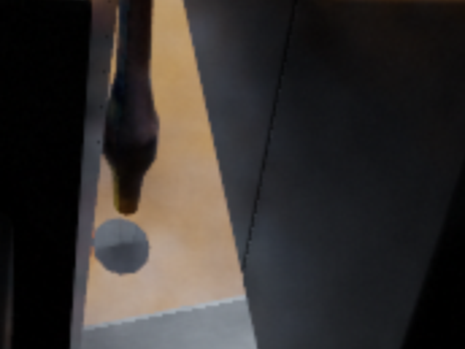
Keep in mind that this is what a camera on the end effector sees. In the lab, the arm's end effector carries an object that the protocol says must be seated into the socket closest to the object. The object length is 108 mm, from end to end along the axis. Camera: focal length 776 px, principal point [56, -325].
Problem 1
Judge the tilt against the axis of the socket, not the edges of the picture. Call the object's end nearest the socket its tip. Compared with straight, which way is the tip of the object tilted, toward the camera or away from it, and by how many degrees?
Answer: Toward the camera, 4°
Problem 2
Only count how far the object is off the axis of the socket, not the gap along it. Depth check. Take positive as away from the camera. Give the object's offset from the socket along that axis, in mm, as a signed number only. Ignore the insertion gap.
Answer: -2.2
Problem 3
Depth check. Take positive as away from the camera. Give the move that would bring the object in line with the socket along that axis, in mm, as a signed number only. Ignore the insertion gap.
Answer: +2.2
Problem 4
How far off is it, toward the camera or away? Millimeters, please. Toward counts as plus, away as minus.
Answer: +2.2 mm
